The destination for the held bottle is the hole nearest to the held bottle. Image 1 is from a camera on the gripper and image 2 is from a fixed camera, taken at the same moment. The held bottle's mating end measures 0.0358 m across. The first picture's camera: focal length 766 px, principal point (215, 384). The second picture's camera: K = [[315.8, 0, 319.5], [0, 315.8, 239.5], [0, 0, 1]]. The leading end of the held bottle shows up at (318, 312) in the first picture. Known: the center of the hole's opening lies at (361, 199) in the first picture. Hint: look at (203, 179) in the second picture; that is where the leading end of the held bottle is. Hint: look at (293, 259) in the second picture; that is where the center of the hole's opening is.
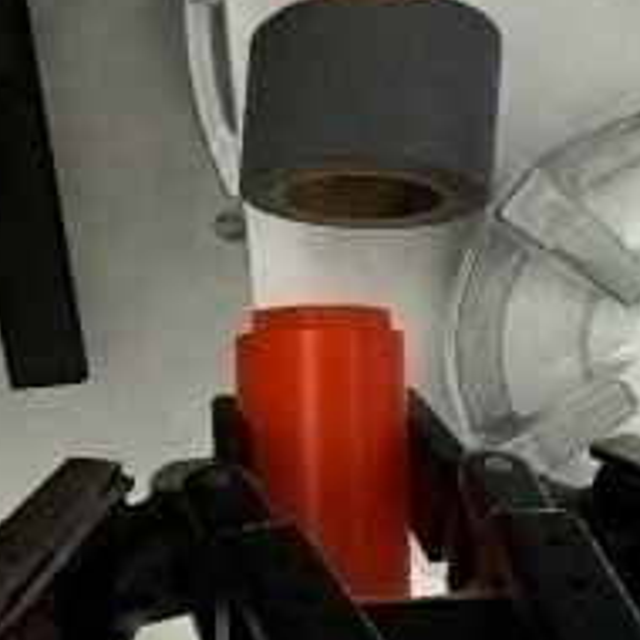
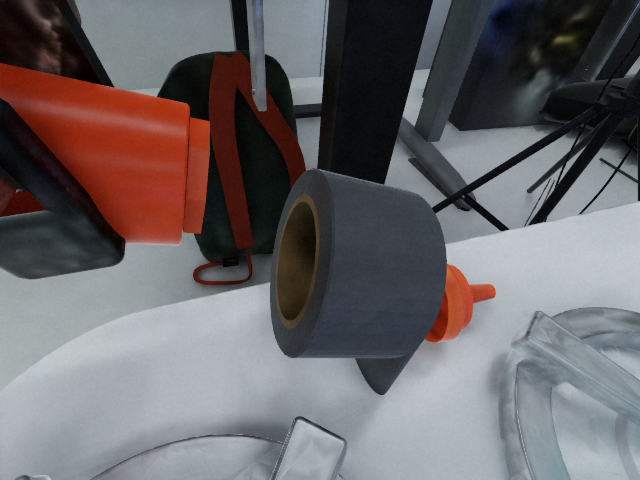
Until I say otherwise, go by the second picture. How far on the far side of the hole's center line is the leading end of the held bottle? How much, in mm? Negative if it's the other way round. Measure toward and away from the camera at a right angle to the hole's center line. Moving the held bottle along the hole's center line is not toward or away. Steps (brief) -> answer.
The second picture: leading end at (203, 179), hole at (293, 259)
The first picture: leading end at (318, 312), hole at (361, 199)
Let g be the gap along the axis, d the offset away from the second picture's camera, and s the offset downward in the second picture
s ≈ -18.7 mm
In the second picture it looks 26.1 mm out along the axis: 0.95 g + 0.3 d + 0.03 s = 26.1
In the first picture it looks -7.2 mm across the axis (right is positive): -0.79 d + 0.61 s = -7.2
Solving: g = 29.7 mm, d = -5.3 mm
So: -5.3
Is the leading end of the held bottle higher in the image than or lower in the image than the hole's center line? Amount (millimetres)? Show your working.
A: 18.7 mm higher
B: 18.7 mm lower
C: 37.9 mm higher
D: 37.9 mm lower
Leading end at (203, 179), hole at (293, 259)
Gap along the axis ≈ 29.5 mm
Pushed straight in, it lands at (308, 200)
Its miss has a component of 60.9 px toward the top of the picture
Scale that way ≈ 3.26 px/mm
Offset = 60.9 / 3.26 = 18.7 mm
So: A
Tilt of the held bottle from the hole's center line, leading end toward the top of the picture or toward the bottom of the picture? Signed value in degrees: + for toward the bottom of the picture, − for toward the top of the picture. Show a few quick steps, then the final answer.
Leading end at (203, 179)
20 mm back along its center line: (114, 167)
If it were straight, that would be at (116, 162)
The difference has a component of 5.6 px toward the bottom of the picture
At about 4.19 px/mm, that's 5.6 / 4.19 = 1.3 mm
Its rear end leans asin(1.3 / 20) = 4° that way, so its leading end points toward the top of the picture
So: -4
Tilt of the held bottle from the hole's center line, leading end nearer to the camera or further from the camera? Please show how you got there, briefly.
If it were straight, the held bottle would be seen about 90° from end-on
It's seen about 87° from end-on
Its rear end leans 90 - 87 = 3° nearer to the camera, so its leading end points further from the camera
So: Further
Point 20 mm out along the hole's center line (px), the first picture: (355, 284)
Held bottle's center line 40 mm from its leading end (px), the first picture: (319, 502)
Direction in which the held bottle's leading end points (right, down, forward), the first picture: [0.00, -1.00, 0.02]
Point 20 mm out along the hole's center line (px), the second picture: (228, 251)
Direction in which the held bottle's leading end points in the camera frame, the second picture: [0.91, 0.07, 0.41]
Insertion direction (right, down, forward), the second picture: [0.92, 0.14, 0.37]
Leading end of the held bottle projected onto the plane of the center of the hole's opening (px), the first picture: (328, 174)
